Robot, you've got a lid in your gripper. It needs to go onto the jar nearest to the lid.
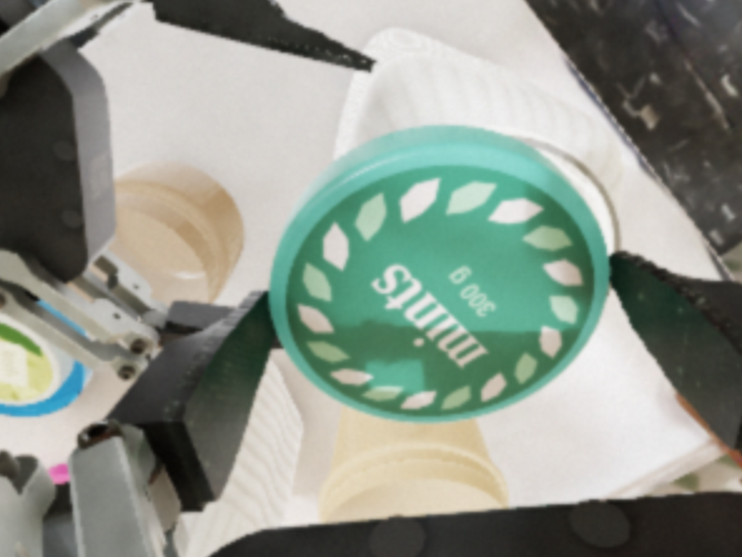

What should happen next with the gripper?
Swing the lid's rear end 3.8° closer to the camera, pivoting on its leading end. Move the lid 14.9 mm right and 11.4 mm farther from the camera. Then push it straight on.
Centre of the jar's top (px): (485, 276)
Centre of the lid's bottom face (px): (435, 286)
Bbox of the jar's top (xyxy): [349, 136, 621, 379]
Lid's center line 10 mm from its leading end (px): (439, 307)
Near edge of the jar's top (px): (448, 144)
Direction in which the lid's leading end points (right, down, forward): [-0.05, -0.59, 0.80]
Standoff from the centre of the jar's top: 16.5 mm
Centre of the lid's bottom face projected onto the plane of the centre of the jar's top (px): (430, 260)
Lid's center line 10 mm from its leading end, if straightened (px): (439, 305)
